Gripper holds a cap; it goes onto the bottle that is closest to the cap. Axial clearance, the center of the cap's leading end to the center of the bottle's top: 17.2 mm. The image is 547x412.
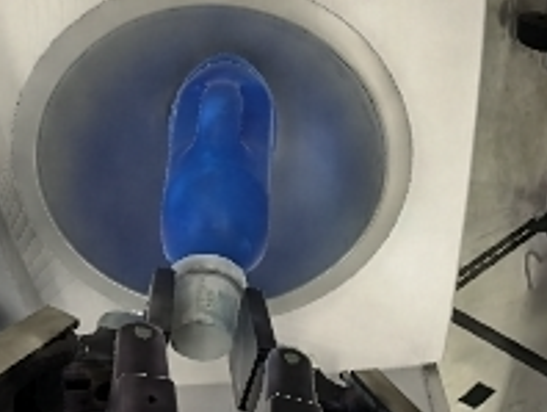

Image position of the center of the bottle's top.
(214, 249)
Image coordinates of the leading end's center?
(206, 282)
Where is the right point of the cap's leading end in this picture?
(246, 285)
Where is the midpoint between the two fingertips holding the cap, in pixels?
(201, 306)
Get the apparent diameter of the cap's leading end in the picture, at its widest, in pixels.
80
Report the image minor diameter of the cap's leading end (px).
55
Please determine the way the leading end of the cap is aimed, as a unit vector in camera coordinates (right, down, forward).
[-0.01, -0.77, 0.64]
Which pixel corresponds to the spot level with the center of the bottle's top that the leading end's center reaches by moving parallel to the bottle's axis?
(208, 249)
